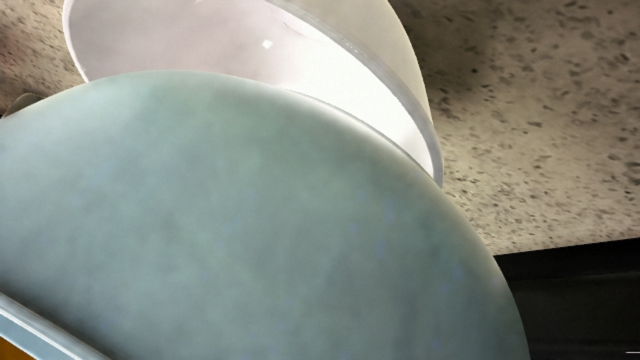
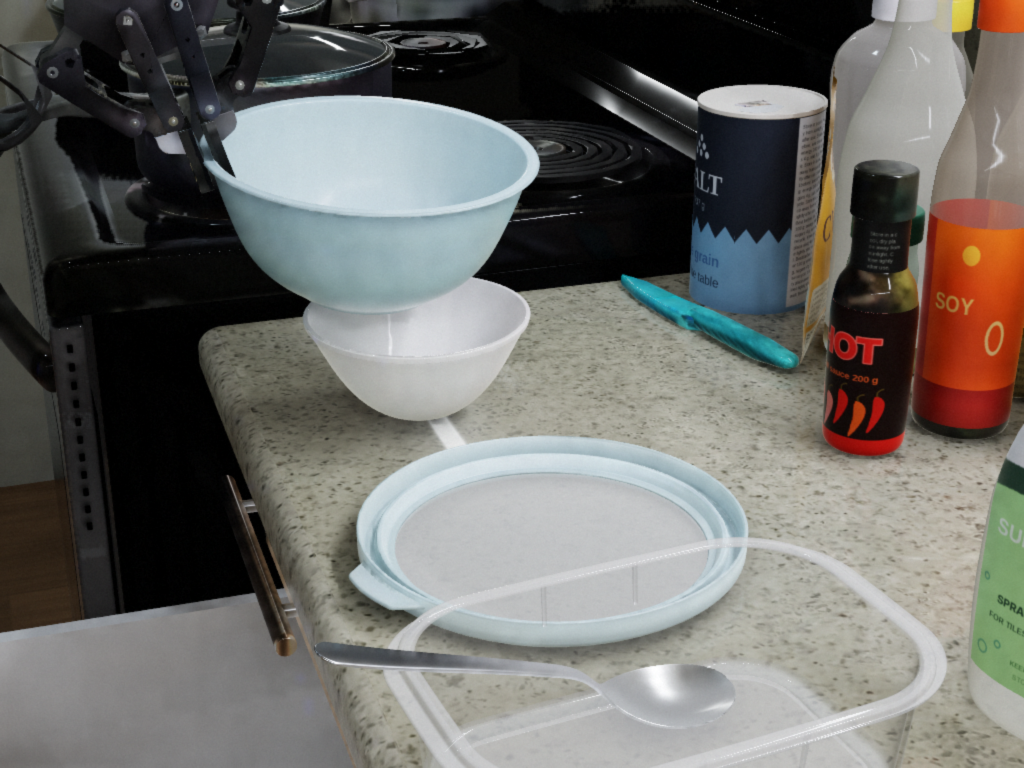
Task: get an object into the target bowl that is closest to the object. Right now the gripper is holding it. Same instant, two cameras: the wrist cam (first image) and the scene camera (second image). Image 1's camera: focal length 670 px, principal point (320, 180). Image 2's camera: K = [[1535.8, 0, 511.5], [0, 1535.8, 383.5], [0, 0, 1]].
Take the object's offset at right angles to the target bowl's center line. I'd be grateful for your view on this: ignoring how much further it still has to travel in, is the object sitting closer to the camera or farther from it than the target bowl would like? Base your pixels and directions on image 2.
farther
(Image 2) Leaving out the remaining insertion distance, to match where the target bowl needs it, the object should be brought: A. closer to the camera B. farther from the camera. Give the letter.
A
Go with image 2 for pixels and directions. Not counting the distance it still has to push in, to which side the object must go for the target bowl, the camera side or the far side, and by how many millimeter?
To the camera side, 18.3 mm.
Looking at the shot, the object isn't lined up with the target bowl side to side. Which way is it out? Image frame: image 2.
Left
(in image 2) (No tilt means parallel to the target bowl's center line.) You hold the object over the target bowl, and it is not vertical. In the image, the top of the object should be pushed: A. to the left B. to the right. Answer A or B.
A
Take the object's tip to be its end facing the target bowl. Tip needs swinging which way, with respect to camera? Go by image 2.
Toward the camera.
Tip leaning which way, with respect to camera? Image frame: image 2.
Away from the camera.
